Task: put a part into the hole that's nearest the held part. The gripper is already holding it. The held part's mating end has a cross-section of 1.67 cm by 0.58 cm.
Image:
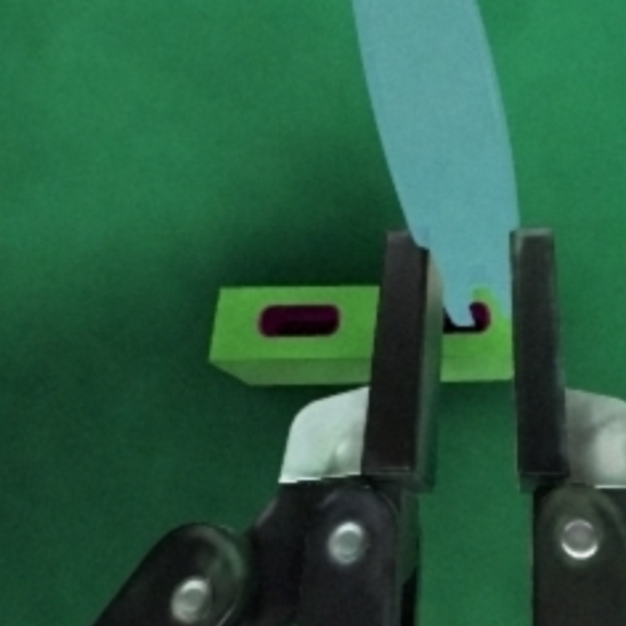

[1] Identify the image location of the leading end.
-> [485, 309]
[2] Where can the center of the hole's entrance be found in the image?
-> [450, 317]
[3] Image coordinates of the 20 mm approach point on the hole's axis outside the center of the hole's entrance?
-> [448, 294]
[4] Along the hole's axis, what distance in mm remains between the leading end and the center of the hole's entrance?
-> Can't tell exactly from nearly end-on: about 7 to 25 mm. A side view would help.
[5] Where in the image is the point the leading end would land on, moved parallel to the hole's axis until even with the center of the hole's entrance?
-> [483, 320]
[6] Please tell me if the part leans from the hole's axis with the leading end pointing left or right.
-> Right
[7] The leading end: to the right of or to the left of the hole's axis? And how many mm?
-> Right, 8.4 mm
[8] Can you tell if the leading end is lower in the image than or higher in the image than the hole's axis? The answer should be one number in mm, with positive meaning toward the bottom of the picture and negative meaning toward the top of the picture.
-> 0.7
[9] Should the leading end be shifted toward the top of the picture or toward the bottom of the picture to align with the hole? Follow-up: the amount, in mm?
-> Up, 0.7 mm
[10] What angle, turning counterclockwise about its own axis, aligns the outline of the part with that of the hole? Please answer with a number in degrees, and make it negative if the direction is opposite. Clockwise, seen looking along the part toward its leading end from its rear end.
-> -11
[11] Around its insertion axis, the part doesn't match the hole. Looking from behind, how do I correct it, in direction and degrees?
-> Clockwise by 11°
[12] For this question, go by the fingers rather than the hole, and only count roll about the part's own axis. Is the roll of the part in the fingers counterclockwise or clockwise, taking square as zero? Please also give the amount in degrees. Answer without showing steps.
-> Counterclockwise, 12°
